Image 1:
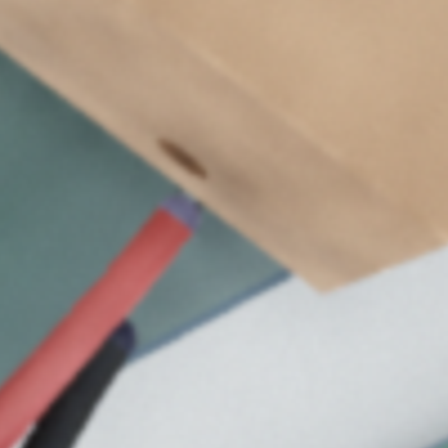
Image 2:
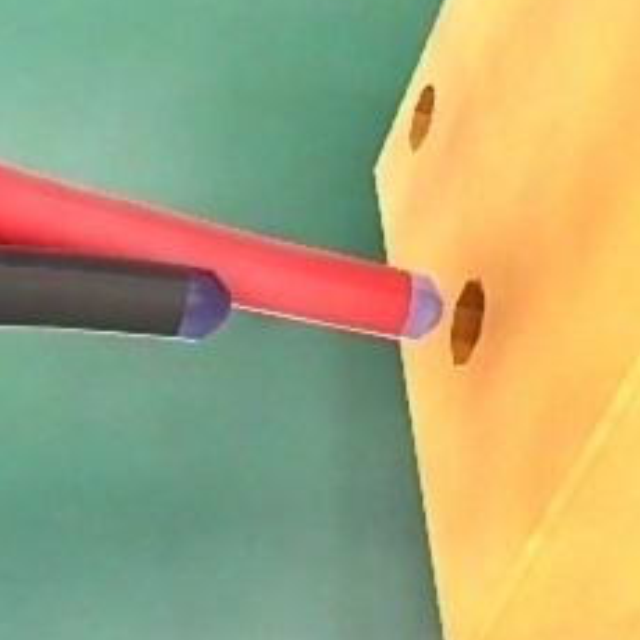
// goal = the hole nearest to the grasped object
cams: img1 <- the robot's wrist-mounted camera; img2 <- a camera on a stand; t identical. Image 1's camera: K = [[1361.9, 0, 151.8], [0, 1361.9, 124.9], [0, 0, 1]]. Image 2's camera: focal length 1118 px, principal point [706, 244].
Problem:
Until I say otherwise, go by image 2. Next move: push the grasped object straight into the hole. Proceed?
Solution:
No. Move the grasped object 4.9 mm away from the viewer. Then guide it straight in.
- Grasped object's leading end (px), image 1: [190, 200]
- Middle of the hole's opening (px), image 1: [182, 158]
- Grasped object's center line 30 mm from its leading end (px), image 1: [29, 417]
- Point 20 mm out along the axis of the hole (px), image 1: [77, 294]
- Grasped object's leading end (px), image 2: [440, 311]
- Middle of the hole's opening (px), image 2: [467, 321]
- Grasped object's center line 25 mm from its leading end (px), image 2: [72, 249]
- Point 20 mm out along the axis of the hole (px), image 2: [209, 272]
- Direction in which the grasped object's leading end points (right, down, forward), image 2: [0.84, 0.19, 0.51]
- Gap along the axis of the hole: 4.0 mm
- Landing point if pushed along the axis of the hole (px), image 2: [489, 320]
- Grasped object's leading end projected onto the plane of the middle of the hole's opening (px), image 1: [211, 172]

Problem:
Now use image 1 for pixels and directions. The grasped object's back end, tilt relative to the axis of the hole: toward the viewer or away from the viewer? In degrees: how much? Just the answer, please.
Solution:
Away, 1°
